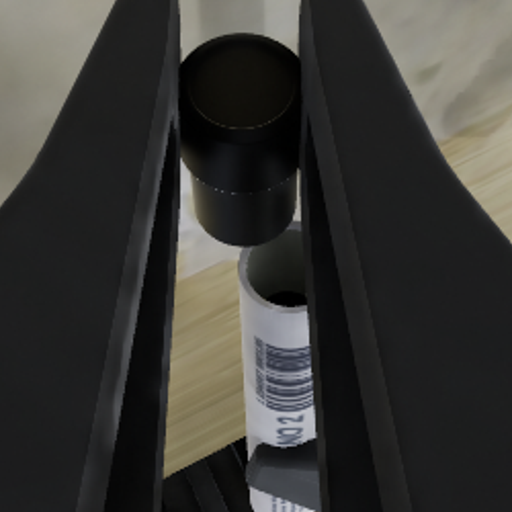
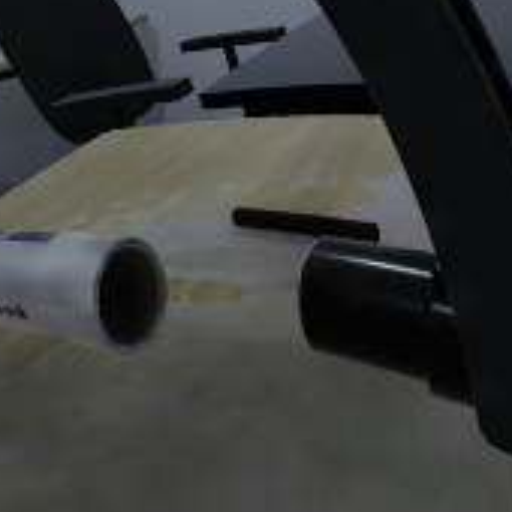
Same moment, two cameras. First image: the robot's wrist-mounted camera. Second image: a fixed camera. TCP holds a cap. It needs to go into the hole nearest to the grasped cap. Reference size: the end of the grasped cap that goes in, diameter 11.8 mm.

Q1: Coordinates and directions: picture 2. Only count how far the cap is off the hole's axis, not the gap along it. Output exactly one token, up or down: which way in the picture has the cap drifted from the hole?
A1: up
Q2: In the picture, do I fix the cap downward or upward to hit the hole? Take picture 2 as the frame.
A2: Fix it downward in the picture.
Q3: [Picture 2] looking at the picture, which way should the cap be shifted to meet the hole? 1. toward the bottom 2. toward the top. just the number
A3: 1
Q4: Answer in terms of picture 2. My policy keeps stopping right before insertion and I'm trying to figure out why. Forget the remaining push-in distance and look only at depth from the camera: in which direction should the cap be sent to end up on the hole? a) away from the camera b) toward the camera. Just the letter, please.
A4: b
